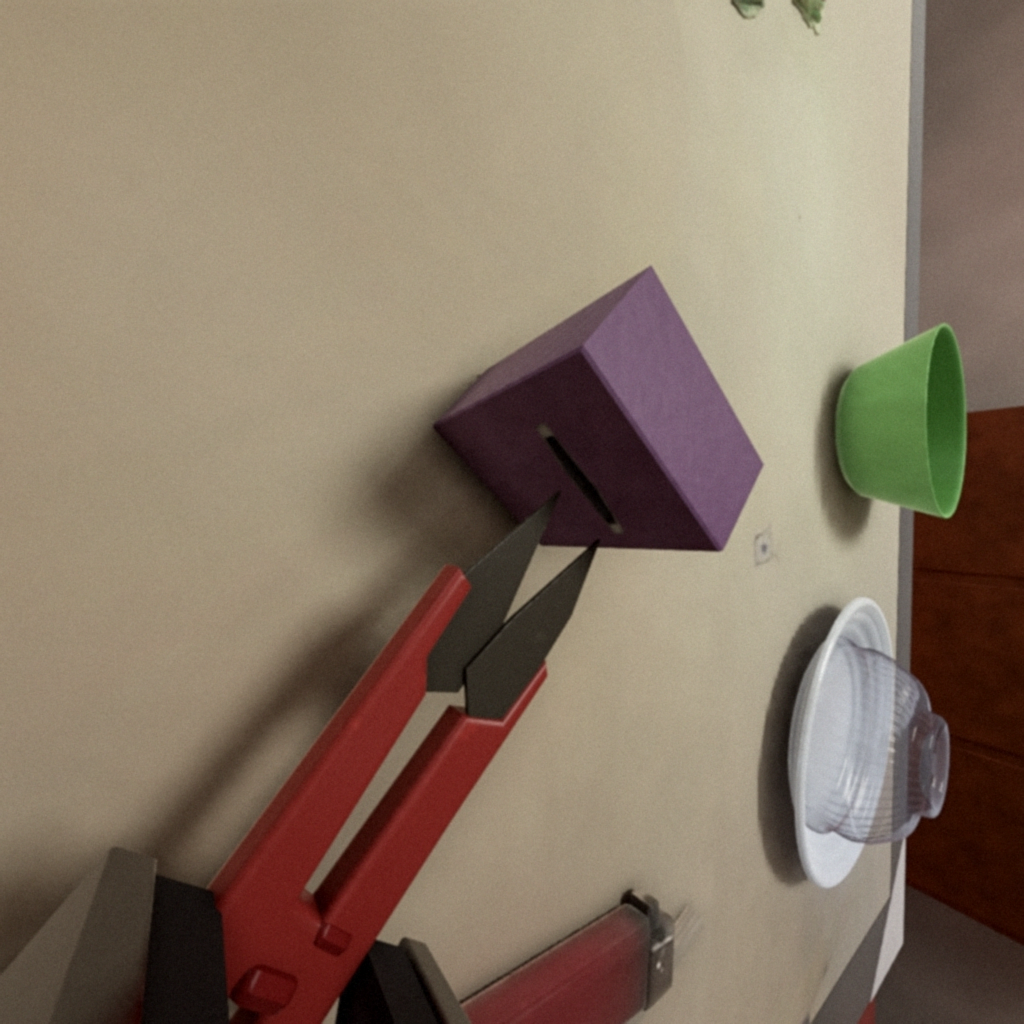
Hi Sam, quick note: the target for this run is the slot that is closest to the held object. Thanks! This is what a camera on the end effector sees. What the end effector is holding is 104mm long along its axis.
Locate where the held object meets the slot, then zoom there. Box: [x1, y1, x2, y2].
[80, 400, 690, 1010]
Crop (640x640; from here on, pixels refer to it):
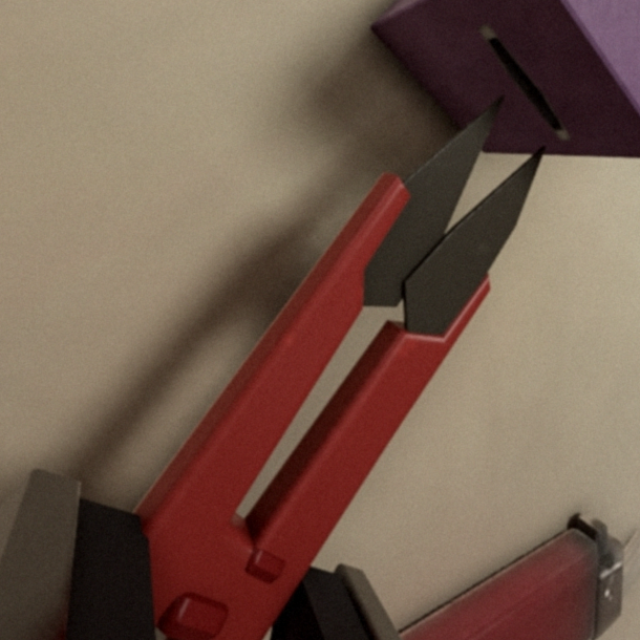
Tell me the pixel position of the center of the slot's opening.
(527,86)
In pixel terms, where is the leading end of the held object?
(524,121)
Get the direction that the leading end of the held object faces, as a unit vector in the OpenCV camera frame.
[0.56, -0.72, 0.41]
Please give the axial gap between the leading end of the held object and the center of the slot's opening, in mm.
3.7 mm
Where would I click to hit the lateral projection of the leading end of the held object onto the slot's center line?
(516,103)
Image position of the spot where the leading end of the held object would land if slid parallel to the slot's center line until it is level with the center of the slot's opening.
(535,105)
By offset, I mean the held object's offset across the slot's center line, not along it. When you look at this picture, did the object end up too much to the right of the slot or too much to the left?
right
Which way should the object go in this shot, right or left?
It should go left.
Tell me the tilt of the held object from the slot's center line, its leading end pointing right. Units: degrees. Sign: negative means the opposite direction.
+1
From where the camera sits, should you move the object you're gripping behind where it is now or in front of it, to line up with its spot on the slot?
In front
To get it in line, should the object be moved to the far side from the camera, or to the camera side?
To the camera side, 3.5 mm.
